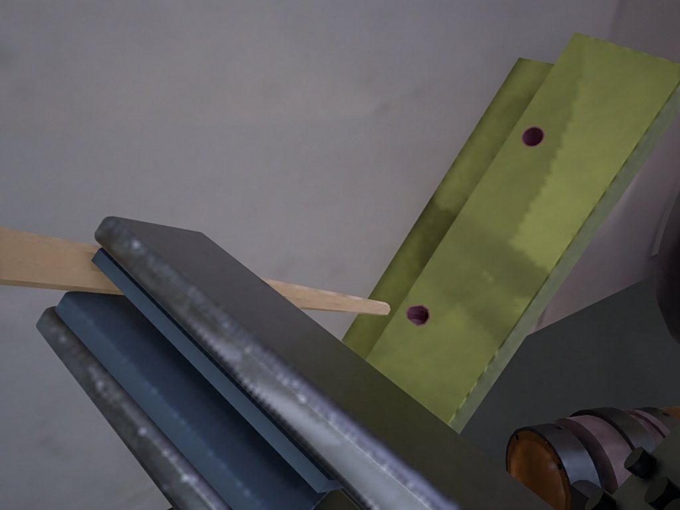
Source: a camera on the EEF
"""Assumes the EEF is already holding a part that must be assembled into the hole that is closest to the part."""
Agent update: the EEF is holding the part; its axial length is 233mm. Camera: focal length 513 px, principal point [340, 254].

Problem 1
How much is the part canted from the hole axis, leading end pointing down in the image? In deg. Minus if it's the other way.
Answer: -1.4
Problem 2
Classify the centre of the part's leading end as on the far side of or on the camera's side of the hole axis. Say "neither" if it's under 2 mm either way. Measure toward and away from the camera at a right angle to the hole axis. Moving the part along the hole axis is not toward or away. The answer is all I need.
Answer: Far side
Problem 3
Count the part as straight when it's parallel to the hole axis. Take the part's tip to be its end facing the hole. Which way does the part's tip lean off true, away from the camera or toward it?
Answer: Away
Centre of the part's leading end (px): [383, 308]
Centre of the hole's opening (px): [418, 314]
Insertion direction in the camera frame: [0.49, 0.18, 0.85]
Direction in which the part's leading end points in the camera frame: [0.43, 0.14, 0.89]
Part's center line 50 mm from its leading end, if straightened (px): [303, 291]
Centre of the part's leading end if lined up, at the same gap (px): [396, 309]
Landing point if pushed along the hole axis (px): [405, 312]
